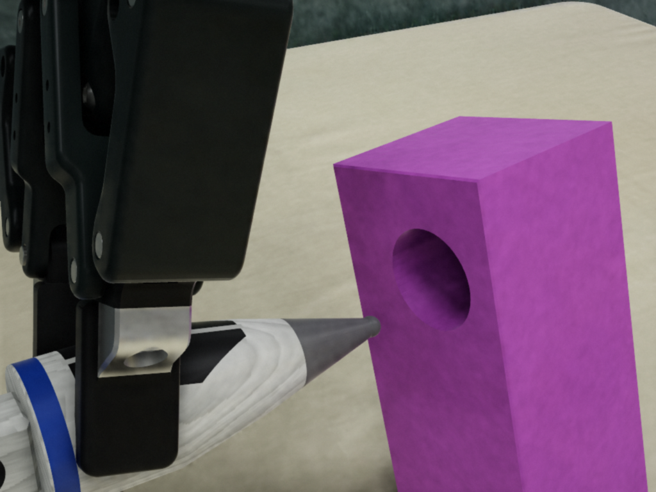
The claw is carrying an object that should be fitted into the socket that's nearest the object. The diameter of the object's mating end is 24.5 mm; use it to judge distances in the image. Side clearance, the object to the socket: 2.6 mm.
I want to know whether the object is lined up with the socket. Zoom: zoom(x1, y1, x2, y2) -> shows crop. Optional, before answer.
zoom(120, 112, 500, 492)
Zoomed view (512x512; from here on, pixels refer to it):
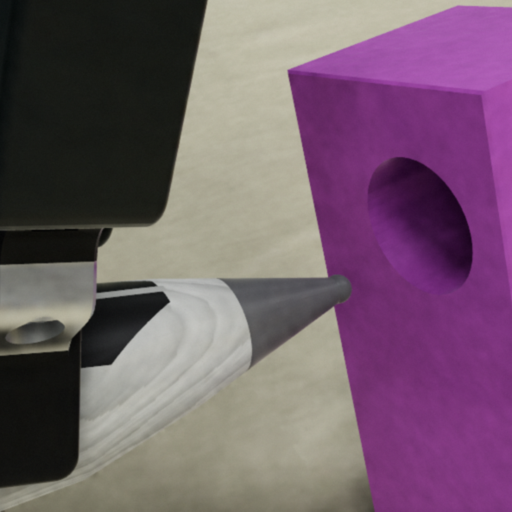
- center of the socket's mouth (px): (417, 226)
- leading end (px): (349, 285)
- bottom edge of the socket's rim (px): (452, 292)
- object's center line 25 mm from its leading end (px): (244, 320)
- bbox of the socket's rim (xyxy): [367, 157, 472, 294]
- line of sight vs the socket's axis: 52°
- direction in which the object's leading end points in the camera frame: [0.85, -0.24, 0.47]
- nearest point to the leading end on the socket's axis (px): (376, 247)
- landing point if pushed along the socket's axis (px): (389, 264)
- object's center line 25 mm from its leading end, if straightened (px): (254, 334)
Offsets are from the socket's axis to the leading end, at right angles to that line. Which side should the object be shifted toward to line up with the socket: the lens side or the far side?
the lens side
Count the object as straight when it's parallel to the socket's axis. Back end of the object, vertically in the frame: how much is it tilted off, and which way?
8°, up
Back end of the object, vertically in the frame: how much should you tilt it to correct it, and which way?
8°, down
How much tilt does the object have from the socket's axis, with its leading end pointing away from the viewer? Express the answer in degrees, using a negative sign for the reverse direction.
-4
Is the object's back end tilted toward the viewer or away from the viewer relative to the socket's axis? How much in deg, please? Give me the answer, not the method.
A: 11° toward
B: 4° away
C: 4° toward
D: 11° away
B
